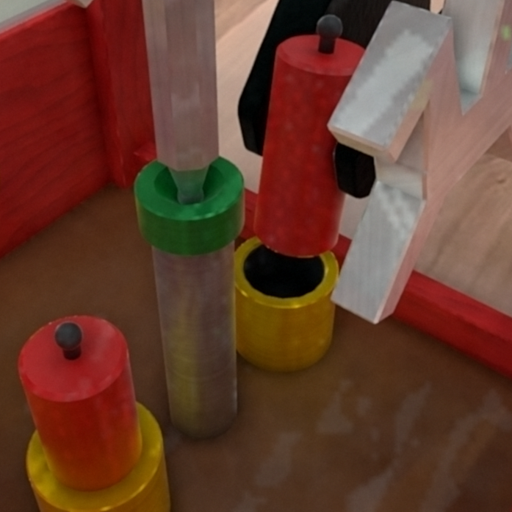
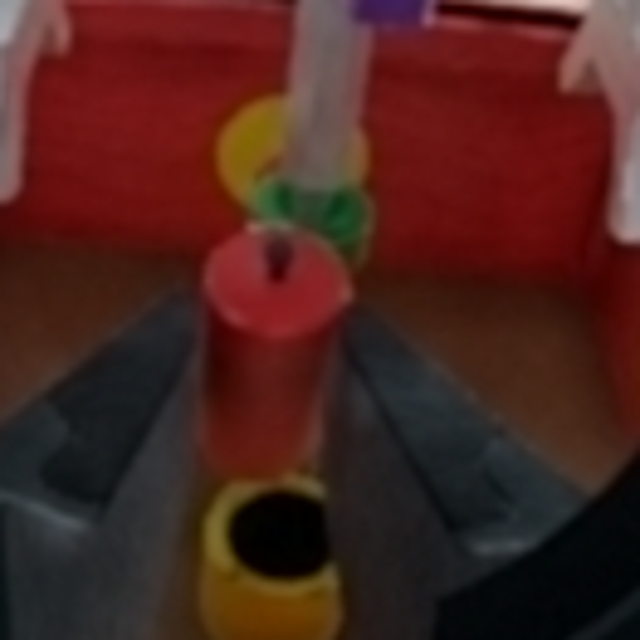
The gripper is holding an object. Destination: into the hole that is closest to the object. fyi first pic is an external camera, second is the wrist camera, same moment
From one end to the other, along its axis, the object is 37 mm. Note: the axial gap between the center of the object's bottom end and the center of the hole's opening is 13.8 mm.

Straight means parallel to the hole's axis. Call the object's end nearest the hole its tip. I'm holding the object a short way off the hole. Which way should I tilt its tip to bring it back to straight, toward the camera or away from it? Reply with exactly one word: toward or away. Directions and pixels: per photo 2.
toward
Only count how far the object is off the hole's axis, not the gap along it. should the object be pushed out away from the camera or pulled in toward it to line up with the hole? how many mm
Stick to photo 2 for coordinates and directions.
pulled in toward the camera, 4 mm
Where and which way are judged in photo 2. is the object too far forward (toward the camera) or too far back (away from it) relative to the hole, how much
too far back, 4 mm
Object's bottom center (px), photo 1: [294, 234]
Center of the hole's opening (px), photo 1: [284, 266]
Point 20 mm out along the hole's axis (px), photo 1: [287, 181]
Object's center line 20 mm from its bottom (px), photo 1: [313, 126]
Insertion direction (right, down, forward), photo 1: [0.01, 0.75, 0.66]
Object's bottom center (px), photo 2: [255, 436]
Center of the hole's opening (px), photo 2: [282, 533]
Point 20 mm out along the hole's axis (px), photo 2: [298, 433]
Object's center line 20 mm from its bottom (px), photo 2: [267, 343]
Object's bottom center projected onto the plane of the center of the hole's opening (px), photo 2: [247, 503]
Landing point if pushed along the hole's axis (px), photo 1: [291, 292]
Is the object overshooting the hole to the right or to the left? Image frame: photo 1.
right
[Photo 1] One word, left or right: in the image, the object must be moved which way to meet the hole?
left
